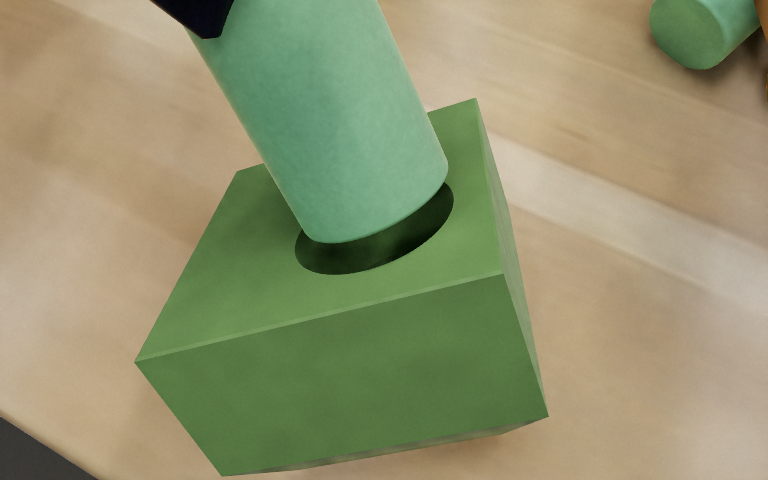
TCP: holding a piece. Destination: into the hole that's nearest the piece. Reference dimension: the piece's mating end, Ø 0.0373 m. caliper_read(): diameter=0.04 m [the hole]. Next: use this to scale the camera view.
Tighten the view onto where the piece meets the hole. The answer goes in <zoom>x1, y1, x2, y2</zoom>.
<zoom>90, 0, 550, 460</zoom>
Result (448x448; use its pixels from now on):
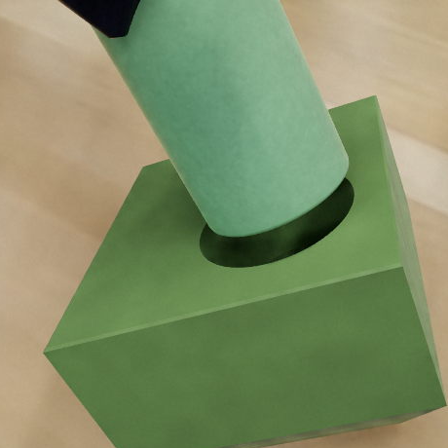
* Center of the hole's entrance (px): (275, 214)
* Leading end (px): (278, 191)
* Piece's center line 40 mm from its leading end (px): (198, 37)
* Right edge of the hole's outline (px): (350, 183)
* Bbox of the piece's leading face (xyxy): [210, 149, 350, 239]
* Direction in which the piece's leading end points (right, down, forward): [0.42, 0.79, 0.46]
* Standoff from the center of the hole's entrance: 5.0 mm
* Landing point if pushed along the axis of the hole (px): (285, 208)
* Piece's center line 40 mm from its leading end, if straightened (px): (212, 33)
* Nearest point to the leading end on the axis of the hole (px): (267, 198)
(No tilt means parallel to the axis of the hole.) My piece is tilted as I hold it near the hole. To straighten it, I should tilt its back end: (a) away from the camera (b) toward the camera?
b
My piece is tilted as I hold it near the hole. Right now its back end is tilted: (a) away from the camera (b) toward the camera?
a
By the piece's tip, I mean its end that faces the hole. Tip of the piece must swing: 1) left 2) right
1
